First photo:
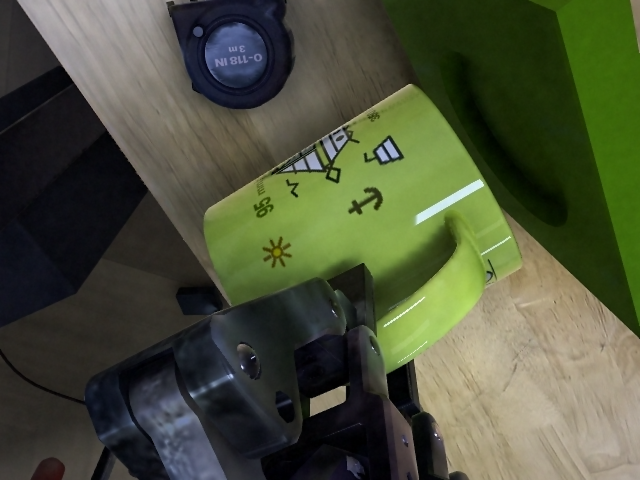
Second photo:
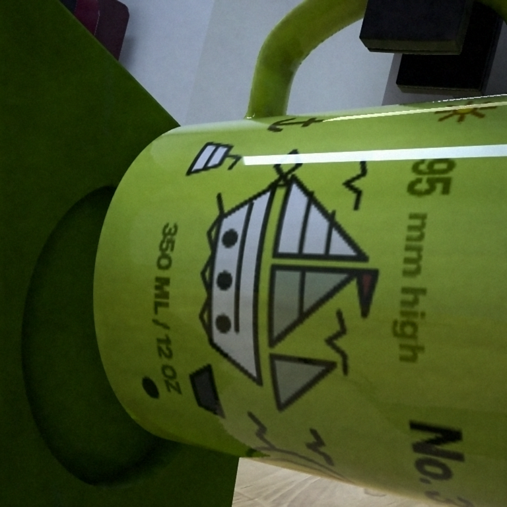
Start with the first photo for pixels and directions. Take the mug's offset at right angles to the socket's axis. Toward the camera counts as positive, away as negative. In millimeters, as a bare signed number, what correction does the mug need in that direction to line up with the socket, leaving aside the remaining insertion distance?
-13
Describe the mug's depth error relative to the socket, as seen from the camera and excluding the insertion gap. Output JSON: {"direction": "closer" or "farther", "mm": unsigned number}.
{"direction": "closer", "mm": 13}
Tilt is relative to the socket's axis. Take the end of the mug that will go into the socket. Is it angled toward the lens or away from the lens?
Toward the lens
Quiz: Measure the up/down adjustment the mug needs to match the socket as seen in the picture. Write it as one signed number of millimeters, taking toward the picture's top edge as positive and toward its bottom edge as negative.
+4 mm
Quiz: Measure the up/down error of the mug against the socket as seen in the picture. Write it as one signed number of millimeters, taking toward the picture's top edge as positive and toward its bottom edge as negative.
-4 mm
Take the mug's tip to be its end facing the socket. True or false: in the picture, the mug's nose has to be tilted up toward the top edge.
True
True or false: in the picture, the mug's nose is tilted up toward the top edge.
False
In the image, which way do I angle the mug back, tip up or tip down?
Tip up
